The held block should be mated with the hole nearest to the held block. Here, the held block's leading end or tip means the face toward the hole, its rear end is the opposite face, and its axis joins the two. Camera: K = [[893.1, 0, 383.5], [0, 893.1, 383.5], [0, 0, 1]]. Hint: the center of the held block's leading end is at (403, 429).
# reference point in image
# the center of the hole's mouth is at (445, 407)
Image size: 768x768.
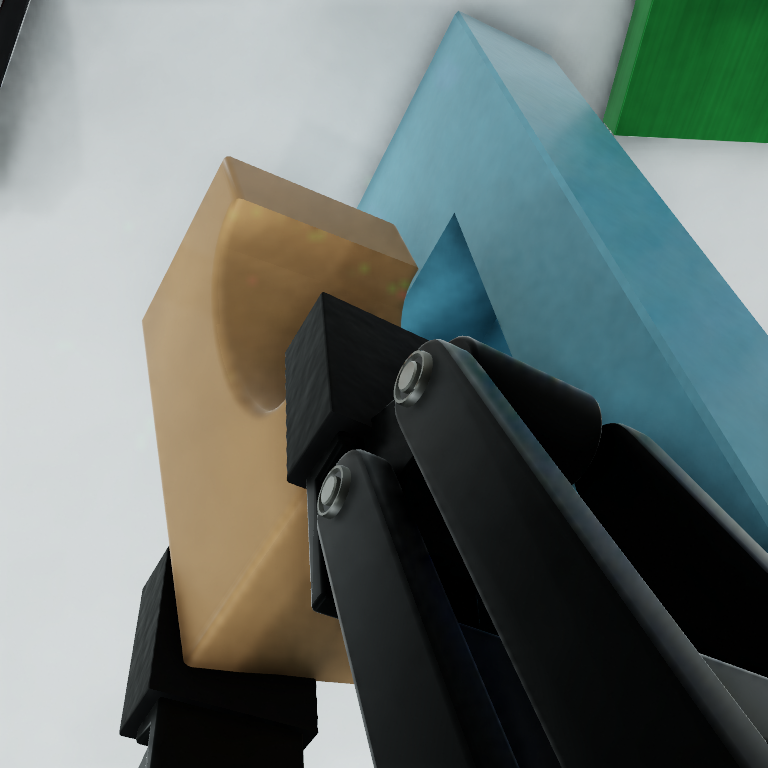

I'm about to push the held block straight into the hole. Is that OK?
No. Tilt the held block's rear end 9 degrees further from the camera, pivoting on its leading end. Roll it 2 degrees clockwise, as seen from its rear end. Move the held block 4.4 mm toward the top of the picture and 3.8 mm further from the camera. Then guide it straight in.

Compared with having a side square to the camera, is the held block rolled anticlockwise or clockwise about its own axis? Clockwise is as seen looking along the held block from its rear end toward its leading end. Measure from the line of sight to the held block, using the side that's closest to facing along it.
clockwise
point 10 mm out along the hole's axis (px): (381, 389)
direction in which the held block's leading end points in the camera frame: [0.82, 0.24, 0.52]
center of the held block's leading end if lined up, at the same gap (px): (401, 394)
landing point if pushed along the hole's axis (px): (448, 441)
